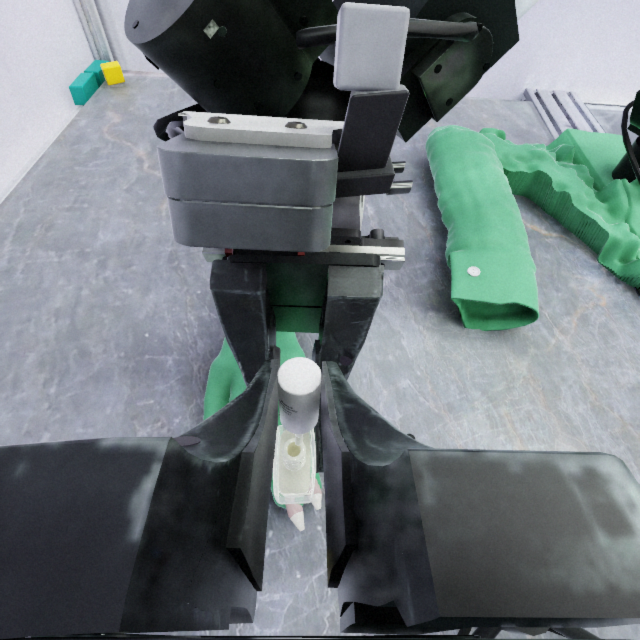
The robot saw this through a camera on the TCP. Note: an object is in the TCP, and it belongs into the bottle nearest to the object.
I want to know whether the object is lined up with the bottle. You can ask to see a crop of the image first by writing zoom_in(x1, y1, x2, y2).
zoom_in(240, 380, 340, 480)
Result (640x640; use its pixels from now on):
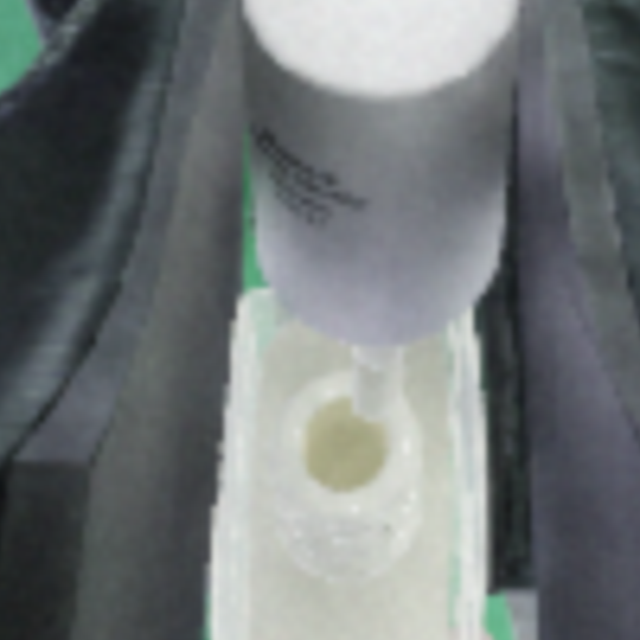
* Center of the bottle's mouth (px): (345, 441)
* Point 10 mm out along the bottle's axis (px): (344, 396)
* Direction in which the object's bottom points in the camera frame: [-0.04, 0.65, 0.76]
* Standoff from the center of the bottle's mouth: 8 mm
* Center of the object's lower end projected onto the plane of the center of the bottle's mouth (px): (377, 440)
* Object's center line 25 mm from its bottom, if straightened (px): (379, 273)

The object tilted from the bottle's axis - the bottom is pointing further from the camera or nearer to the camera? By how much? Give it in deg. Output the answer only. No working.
4° nearer

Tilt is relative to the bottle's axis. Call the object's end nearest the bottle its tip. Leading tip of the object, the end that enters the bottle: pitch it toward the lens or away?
Away
